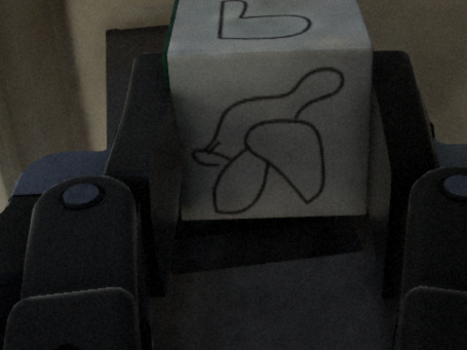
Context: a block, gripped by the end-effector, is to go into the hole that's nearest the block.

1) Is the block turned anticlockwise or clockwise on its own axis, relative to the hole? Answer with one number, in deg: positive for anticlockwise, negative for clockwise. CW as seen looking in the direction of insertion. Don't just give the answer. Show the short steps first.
Across its leading end, its midline runs from (181, 177) to (359, 172)
Matched to the hole, that would run from (181, 184) to (356, 165)
So it's rolled about 9° clockwise
Final answer: -9
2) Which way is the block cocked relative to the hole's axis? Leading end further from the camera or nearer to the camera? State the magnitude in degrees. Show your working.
Leading end at (270, 174)
20 mm back along its center line: (266, 71)
If it were straight, that would be at (267, 77)
The difference has a component of 5.9 px further from the camera
At about 2.95 px/mm, that's 5.9 / 2.95 = 2.0 mm
Its tail end leans asin(2.0 / 20) = 6° that way, so its leading end points nearer to the camera
Final answer: 6 degrees nearer
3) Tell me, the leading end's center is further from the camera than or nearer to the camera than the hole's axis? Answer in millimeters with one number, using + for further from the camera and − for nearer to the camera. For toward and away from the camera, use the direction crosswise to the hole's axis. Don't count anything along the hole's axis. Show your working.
Leading end at (270, 174), hole at (254, 208)
Gap along the axis ≈ 6.2 mm
Pushed straight in, it lands at (271, 202)
Its miss has a component of 5.4 px further from the camera
Scale that way ≈ 3.39 px/mm
Offset = 5.4 / 3.39 = 1.6 mm
Final answer: 1.6
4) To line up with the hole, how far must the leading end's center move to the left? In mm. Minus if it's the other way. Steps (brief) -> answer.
Leading end at (270, 174), hole at (254, 208)
Gap along the axis ≈ 6.2 mm
Pushed straight in, it lands at (271, 202)
Its miss has a component of 16.5 px to the right
Scale that way ≈ 5.49 px/mm
Offset = 16.5 / 5.49 = 3.0 mm
Final answer: 3.0
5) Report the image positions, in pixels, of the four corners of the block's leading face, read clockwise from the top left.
(188, 139), (351, 134), (367, 216), (174, 222)
